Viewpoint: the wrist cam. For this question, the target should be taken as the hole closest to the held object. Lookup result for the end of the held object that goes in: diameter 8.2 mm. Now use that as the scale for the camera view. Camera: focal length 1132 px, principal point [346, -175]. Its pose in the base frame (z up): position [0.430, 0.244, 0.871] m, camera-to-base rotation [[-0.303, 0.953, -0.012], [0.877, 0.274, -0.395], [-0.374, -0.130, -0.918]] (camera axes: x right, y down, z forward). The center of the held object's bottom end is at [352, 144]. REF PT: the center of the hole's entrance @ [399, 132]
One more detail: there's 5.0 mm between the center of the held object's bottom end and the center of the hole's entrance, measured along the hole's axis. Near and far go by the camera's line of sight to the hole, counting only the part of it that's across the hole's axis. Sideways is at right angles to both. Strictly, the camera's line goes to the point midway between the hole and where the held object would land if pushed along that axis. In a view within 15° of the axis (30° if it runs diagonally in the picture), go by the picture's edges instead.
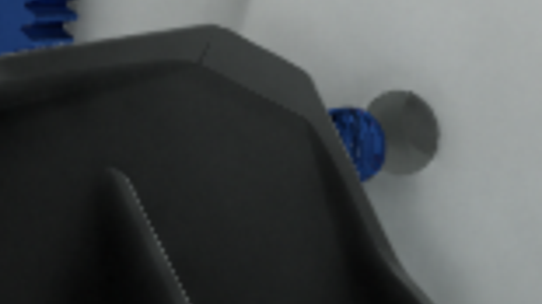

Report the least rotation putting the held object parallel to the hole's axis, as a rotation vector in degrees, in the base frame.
[-6, -1, 0]
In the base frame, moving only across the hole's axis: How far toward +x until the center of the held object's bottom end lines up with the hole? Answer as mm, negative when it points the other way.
-1.9
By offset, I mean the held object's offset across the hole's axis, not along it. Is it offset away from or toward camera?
Away
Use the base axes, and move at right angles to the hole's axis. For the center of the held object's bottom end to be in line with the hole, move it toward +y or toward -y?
+y
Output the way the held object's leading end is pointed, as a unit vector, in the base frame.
[-0.02, 0.11, -0.99]
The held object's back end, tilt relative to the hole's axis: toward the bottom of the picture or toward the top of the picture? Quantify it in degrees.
Can't tell exactly from this view: probably between 9 deg up and 23 deg down. A closer look or another angle would help.
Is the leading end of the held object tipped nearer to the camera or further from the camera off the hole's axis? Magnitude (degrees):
Hard to tell from this view: somewhere between 11 deg nearer and 21 deg further. I'd look again from closer, or from another side.
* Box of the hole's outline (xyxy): [361, 91, 437, 175]
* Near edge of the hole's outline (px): [435, 119]
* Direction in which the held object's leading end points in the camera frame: [0.47, 0.14, 0.87]
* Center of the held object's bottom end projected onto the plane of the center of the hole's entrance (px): [369, 139]
